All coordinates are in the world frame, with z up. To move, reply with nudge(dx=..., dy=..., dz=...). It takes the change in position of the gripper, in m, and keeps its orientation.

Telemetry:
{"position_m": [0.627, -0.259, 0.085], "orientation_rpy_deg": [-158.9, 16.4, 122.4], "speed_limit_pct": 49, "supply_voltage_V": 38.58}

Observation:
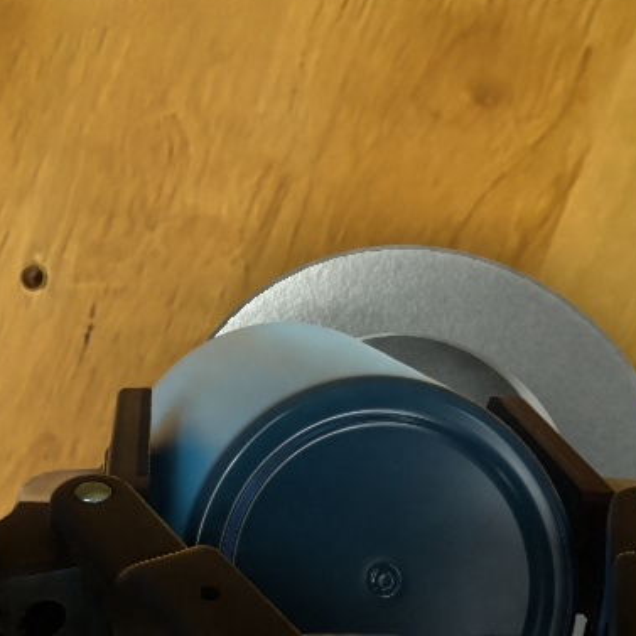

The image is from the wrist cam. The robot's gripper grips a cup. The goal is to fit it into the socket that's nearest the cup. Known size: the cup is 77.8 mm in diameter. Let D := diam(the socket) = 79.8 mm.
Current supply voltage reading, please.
38.58 V
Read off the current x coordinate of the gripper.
0.627 m
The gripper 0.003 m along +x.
nudge(dx=0.003, dy=0.000, dz=0.000)
